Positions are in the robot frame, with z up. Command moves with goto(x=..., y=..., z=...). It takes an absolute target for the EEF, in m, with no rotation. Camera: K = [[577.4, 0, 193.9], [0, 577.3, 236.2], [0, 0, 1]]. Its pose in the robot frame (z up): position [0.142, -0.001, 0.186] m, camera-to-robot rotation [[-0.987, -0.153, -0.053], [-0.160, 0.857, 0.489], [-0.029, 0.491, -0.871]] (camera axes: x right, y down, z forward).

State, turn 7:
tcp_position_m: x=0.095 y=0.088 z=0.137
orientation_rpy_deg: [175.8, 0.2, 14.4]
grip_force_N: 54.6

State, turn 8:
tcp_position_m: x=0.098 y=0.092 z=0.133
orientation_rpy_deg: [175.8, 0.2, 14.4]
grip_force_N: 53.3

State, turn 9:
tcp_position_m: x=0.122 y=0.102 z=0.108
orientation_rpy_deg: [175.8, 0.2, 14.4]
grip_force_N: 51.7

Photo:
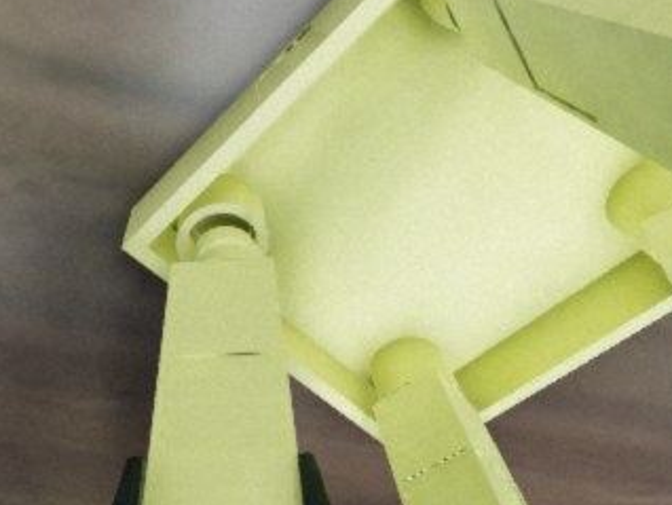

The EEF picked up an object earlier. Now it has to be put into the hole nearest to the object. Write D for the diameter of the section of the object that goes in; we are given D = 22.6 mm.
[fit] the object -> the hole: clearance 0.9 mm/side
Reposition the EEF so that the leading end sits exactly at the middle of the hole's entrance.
goto(x=0.123, y=0.102, z=0.104)
